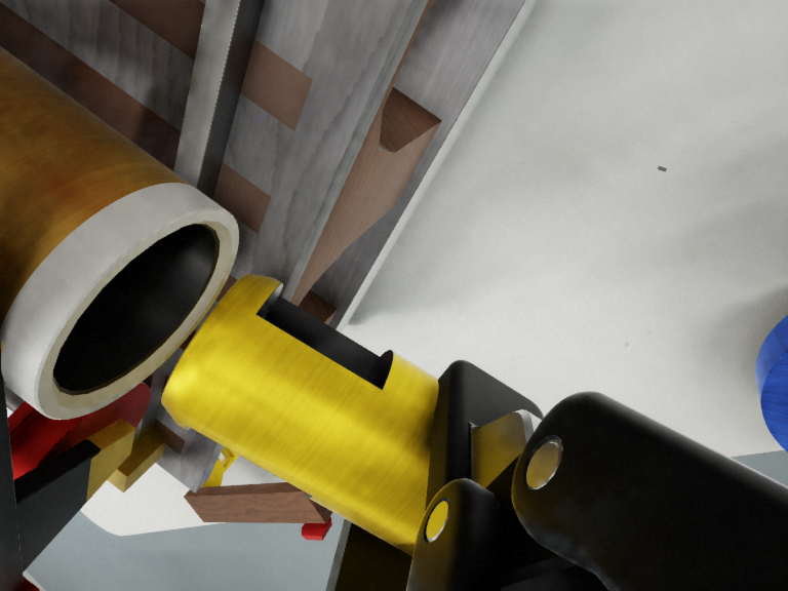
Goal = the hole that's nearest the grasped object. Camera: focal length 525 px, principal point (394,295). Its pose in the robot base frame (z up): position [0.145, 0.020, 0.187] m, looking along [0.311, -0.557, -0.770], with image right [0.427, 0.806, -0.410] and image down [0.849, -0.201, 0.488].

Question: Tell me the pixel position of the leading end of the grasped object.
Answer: (207,336)

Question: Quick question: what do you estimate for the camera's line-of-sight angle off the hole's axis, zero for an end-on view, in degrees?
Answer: 68 degrees

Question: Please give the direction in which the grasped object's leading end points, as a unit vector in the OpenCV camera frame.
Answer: [-0.84, -0.53, -0.12]

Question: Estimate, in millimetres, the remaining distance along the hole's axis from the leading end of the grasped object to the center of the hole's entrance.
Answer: 5.1 mm

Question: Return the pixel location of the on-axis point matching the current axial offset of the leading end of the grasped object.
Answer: (176,332)

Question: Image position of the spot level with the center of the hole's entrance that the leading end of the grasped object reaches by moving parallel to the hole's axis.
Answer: (186,321)

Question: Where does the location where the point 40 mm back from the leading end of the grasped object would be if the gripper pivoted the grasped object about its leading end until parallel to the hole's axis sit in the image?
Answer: (379,461)

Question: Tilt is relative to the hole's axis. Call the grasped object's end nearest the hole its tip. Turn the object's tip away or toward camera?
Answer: away

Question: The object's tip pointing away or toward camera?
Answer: toward

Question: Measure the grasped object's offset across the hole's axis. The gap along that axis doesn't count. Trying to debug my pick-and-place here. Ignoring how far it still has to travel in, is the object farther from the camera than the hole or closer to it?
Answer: Farther

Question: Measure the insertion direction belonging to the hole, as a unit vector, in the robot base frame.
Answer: [-0.82, -0.57, 0.02]

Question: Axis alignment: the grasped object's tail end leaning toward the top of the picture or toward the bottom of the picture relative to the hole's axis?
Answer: up

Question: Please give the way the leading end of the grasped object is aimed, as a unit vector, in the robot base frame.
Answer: [-0.84, -0.51, 0.18]
